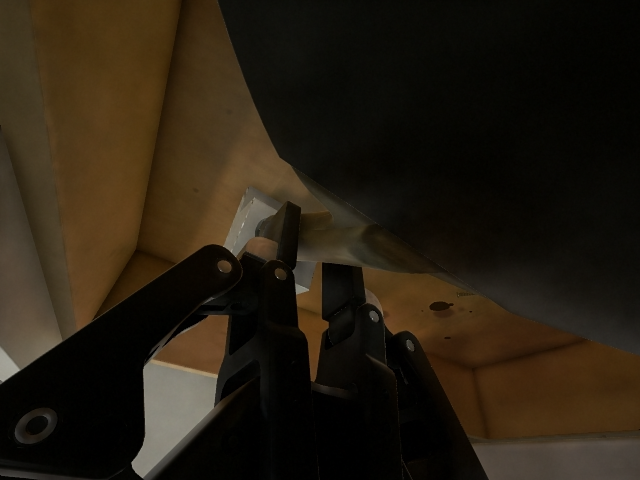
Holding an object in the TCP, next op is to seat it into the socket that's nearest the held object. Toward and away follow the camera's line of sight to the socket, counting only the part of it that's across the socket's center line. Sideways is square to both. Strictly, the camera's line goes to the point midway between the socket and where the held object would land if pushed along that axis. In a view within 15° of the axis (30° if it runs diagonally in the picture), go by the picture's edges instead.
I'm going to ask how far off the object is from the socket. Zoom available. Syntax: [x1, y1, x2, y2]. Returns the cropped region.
[240, 30, 490, 280]
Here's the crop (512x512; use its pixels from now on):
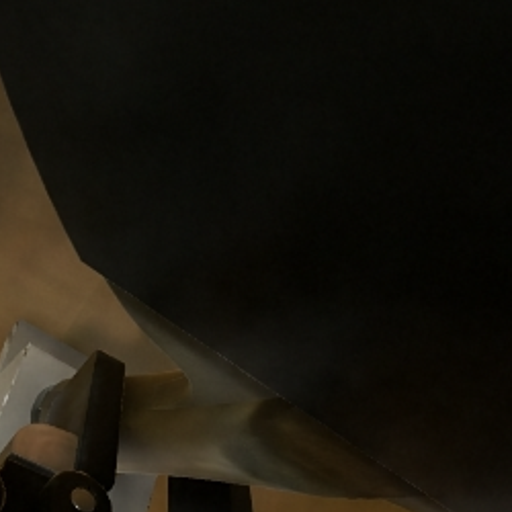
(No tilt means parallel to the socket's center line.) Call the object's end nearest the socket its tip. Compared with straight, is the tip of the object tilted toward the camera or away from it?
The tip is tilted 14° away from the camera.
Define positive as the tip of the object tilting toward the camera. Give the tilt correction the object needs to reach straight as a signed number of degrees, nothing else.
14
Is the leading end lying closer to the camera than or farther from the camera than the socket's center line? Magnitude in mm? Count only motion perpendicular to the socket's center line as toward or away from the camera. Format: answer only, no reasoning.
0.0 mm
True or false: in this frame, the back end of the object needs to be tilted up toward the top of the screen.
True
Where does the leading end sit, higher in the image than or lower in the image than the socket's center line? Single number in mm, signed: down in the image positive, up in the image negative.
0.1
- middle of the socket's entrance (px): (85, 430)
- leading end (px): (92, 426)
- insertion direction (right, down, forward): [-0.55, 0.29, 0.78]
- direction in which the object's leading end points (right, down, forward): [-0.49, -0.01, 0.87]
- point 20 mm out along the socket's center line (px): (119, 408)
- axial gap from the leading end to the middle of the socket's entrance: 4.5 mm
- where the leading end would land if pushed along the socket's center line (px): (85, 430)
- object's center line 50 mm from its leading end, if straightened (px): (199, 357)
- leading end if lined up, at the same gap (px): (92, 425)
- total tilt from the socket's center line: 18°
